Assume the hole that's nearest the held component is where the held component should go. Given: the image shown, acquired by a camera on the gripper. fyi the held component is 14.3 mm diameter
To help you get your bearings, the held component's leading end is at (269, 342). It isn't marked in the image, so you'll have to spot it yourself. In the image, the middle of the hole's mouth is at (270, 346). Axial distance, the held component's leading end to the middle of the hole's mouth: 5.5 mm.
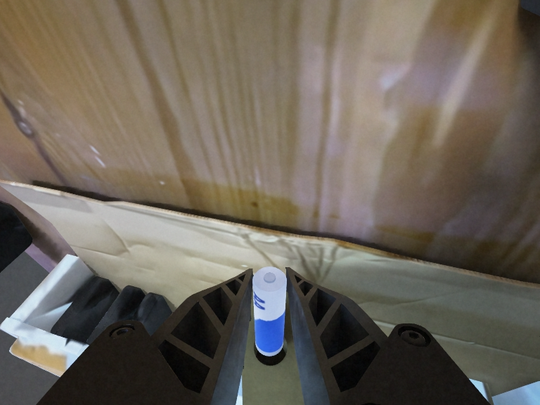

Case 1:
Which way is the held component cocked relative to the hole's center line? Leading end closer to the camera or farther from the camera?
Closer
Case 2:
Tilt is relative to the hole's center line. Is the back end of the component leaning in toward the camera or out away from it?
away
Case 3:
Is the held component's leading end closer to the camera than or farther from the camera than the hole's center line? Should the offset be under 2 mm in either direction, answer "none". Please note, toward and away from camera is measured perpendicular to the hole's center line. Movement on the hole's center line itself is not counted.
none
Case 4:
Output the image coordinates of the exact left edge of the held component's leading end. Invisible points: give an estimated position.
(255, 343)
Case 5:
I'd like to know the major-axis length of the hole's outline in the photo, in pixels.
37 px
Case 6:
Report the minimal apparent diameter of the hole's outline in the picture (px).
34 px
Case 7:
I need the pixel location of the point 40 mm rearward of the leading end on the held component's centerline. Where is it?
(269, 292)
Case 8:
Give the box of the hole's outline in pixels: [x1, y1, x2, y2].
[253, 329, 287, 365]
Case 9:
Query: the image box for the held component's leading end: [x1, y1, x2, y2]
[255, 329, 283, 357]
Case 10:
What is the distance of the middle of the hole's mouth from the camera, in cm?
16.2 cm
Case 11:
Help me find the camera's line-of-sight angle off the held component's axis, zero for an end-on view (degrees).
29 degrees
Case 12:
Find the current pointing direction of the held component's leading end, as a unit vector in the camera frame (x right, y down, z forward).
[0.00, 0.84, 0.55]
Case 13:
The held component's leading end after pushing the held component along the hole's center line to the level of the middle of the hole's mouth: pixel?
(269, 346)
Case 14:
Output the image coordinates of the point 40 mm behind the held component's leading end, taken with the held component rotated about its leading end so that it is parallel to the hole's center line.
(267, 309)
